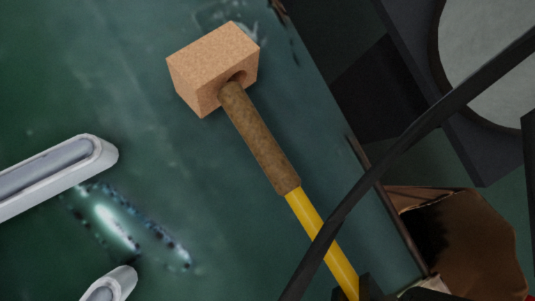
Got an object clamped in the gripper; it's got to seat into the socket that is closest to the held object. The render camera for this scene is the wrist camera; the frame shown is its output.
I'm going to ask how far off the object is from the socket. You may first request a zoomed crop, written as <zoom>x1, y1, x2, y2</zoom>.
<zoom>160, 20, 330, 190</zoom>
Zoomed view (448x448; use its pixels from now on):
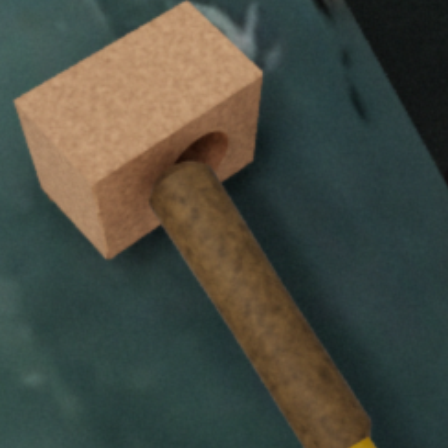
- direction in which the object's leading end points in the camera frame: [-0.53, -0.82, 0.20]
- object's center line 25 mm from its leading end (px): [224, 255]

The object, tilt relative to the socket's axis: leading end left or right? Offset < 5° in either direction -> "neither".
right

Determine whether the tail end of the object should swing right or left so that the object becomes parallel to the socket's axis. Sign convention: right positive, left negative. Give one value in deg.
10.5
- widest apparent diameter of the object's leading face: 63 px
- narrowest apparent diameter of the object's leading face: 28 px

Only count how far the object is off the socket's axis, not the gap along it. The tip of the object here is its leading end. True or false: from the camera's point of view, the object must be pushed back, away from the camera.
True
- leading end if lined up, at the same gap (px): [206, 171]
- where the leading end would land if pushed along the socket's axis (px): [166, 170]

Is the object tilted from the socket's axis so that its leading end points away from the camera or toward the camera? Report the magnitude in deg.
0.2° toward
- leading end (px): [175, 178]
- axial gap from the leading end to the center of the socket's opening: 3.5 mm
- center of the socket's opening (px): [198, 163]
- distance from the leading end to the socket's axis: 12.6 mm
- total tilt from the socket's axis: 10.5°
